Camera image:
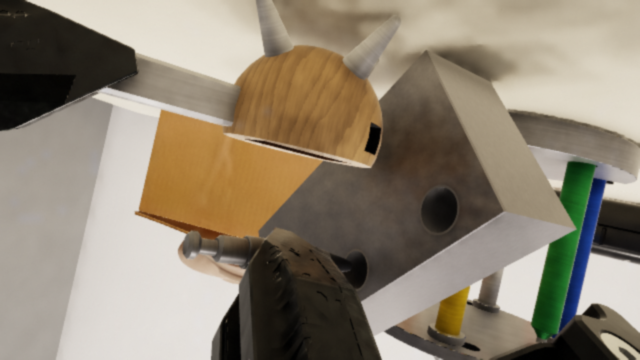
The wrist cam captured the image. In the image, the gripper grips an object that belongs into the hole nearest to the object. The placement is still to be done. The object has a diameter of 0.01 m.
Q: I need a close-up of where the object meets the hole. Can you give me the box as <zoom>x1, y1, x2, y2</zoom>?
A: <zoom>320, 230, 420, 330</zoom>
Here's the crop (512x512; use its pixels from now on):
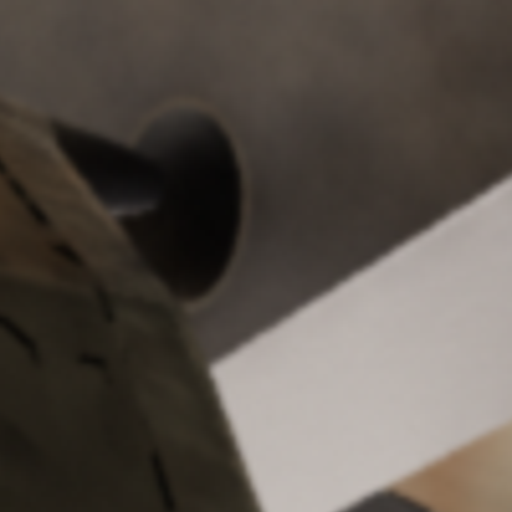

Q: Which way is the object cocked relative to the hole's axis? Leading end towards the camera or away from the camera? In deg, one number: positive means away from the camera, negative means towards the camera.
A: -2.0

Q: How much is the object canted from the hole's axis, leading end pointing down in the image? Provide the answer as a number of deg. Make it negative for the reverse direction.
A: 1.4

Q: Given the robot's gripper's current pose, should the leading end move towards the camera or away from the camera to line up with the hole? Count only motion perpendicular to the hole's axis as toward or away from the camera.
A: away

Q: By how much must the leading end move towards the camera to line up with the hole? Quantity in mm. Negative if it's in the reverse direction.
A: -3
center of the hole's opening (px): (178, 204)
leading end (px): (148, 183)
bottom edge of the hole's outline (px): (171, 305)
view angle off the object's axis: 54.2°
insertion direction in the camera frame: [0.82, 0.19, 0.53]
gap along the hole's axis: 5 mm
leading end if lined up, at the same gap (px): (118, 199)
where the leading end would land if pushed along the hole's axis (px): (210, 189)
